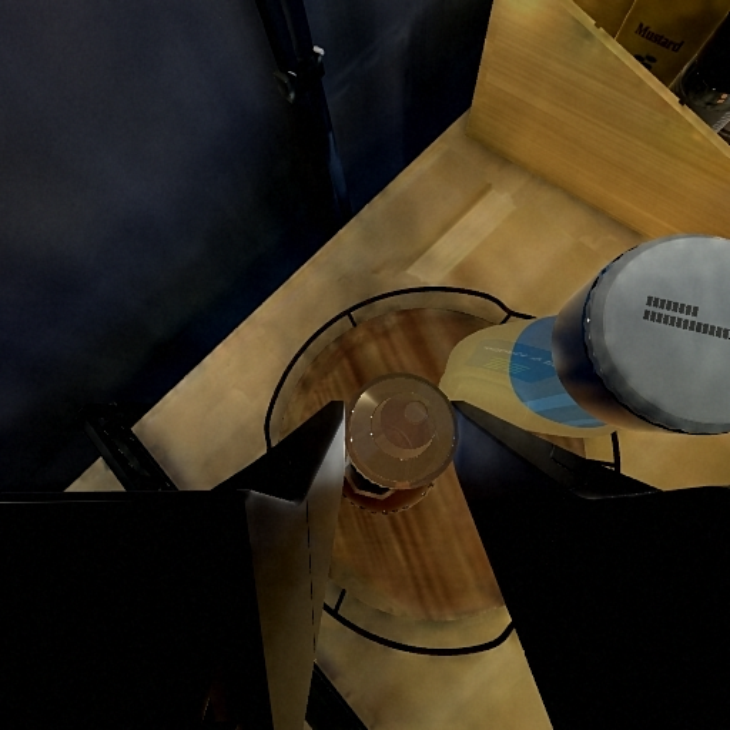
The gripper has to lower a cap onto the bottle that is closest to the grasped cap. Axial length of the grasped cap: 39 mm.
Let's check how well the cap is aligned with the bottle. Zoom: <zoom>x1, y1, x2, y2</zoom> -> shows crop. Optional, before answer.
<zoom>290, 320, 500, 530</zoom>
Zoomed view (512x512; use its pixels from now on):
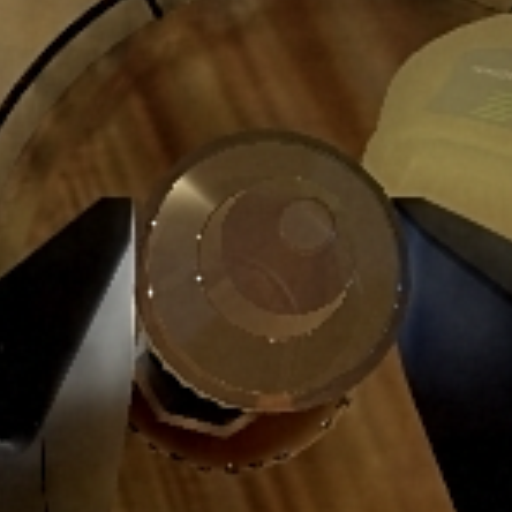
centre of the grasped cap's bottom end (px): (256, 280)
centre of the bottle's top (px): (209, 346)
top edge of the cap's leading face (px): (252, 159)
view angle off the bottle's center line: 7 deg
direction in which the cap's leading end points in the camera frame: [-0.03, 0.30, 0.95]
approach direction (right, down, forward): [0.10, 0.16, 0.98]
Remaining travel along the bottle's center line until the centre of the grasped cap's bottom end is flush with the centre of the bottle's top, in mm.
Hard to tell when looking along the axis: probably 13 to 27 mm. A side view would help.
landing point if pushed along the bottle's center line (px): (259, 277)
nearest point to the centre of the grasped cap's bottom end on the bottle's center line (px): (198, 361)
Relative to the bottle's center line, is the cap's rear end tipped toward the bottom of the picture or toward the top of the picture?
up
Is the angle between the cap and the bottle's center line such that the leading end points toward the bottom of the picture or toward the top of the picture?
down
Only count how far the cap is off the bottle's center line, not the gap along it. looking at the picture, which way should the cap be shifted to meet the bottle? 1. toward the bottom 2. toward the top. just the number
1
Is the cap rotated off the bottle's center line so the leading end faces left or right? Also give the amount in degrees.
left, 8 deg
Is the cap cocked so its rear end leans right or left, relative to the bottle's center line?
right
